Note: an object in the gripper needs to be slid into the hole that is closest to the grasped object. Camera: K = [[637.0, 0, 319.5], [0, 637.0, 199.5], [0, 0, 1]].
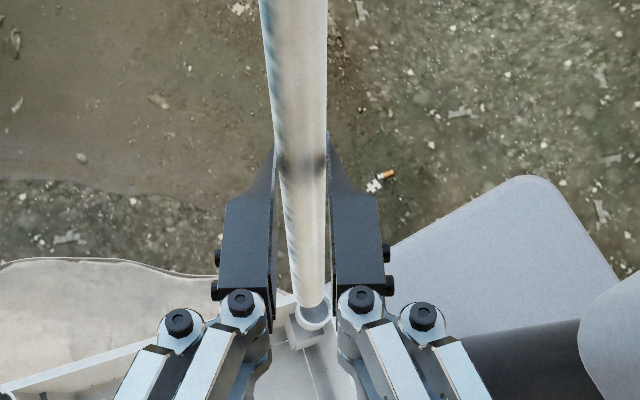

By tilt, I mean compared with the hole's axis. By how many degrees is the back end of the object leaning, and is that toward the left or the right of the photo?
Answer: 4°, toward the left.
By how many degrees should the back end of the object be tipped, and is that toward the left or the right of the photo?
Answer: 4°, toward the right.
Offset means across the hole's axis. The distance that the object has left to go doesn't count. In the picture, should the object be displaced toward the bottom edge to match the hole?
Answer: Yes
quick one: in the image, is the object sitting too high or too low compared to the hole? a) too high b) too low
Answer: a
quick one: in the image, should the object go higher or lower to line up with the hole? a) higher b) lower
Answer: b
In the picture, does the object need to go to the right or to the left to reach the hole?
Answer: It needs to go to the right.
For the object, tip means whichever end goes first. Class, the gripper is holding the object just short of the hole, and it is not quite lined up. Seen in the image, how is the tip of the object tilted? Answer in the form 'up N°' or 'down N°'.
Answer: down 13°
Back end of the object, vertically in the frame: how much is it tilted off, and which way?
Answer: 13°, up
